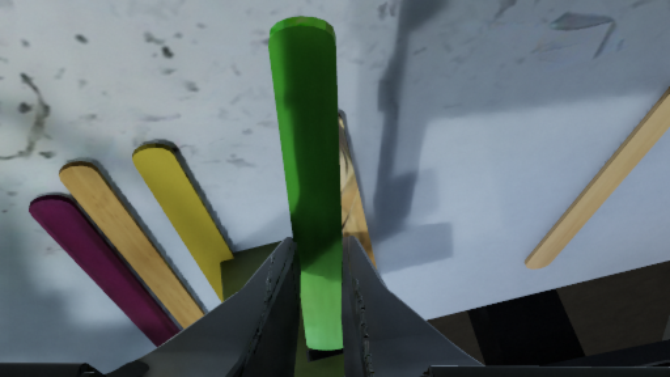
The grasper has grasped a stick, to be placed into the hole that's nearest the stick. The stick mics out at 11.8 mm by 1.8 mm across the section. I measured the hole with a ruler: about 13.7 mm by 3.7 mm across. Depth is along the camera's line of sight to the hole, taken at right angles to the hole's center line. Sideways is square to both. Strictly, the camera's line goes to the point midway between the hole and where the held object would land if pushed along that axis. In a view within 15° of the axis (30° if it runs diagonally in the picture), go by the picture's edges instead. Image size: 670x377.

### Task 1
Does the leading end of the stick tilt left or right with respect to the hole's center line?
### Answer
Left
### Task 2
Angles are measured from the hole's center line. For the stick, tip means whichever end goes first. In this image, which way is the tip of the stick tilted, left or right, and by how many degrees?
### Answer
Left, 6 degrees
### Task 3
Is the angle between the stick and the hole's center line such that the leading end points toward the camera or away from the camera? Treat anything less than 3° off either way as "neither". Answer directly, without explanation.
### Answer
Away
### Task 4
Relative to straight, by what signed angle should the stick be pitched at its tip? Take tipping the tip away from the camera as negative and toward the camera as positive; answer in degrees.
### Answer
+7°
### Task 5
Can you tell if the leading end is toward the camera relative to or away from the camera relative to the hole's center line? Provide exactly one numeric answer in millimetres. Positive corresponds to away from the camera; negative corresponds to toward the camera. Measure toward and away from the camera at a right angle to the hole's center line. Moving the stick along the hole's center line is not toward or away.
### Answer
-0.2
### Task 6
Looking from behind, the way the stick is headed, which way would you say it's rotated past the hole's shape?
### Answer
Clockwise.
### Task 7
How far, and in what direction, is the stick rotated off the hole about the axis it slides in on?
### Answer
11 degrees clockwise
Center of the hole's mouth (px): (330, 350)
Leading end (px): (326, 347)
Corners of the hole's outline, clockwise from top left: (308, 350), (350, 340), (352, 351), (310, 361)
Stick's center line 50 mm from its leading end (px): (321, 279)
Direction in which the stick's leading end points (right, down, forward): [0.01, 0.54, 0.84]
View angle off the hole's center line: 25°
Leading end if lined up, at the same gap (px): (328, 346)
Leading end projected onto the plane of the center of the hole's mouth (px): (328, 352)
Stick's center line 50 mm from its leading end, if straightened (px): (291, 267)
